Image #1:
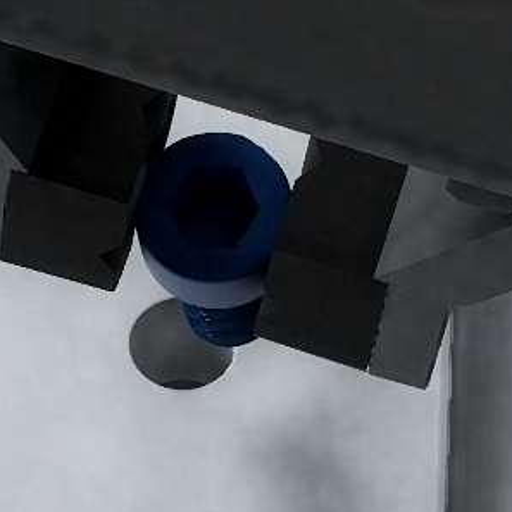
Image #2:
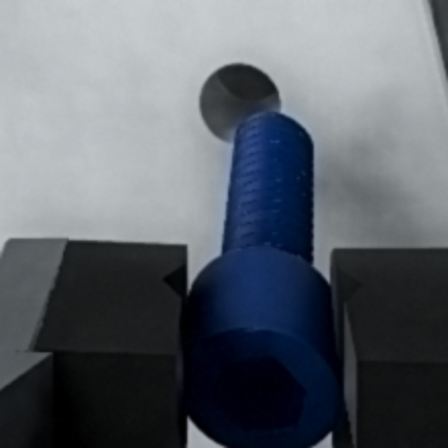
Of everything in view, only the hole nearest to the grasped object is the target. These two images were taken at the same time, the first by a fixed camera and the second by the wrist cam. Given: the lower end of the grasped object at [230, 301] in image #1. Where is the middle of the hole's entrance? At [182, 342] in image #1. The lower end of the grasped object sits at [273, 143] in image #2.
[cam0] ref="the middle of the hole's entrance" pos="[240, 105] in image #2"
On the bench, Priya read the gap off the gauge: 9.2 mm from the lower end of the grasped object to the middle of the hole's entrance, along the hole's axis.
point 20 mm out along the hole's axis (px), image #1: [183, 219]
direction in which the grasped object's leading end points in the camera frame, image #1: [0.03, 0.24, 0.97]
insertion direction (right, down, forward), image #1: [-0.03, 0.49, 0.87]
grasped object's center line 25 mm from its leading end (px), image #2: [260, 357]
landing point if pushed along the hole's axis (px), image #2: [278, 109]
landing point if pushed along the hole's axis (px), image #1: [229, 357]

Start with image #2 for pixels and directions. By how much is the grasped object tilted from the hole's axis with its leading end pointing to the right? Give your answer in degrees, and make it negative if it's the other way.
-4.2

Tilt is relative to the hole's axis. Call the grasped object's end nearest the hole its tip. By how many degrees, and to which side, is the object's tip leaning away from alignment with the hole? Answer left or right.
4.2 degrees, left

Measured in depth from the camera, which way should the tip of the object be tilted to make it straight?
Away from the camera
